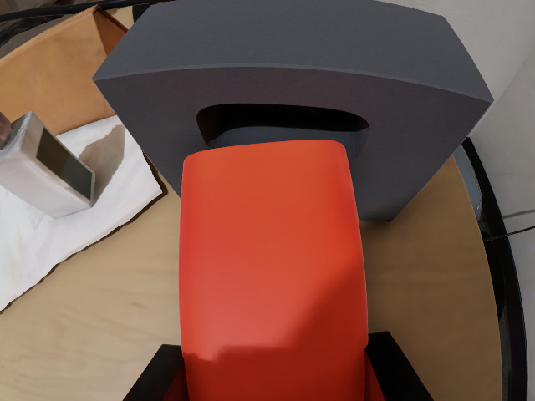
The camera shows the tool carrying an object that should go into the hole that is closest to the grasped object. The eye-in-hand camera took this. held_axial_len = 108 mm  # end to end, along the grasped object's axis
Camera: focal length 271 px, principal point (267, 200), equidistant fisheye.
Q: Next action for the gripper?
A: Tilt the object's tail end 11° to the left and 3° nearer to the camera, pivoting on its leading end. Shift the object 3.2 mm to the right and 6.2 mm nearer to the camera. Then guide it straight in.
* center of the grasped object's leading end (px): (264, 162)
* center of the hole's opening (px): (281, 135)
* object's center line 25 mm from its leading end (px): (270, 260)
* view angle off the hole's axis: 52°
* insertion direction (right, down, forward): [0.12, -0.91, 0.40]
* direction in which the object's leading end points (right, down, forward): [-0.06, -0.94, 0.35]
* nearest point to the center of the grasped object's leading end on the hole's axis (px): (279, 151)
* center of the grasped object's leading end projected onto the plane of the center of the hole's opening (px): (266, 147)
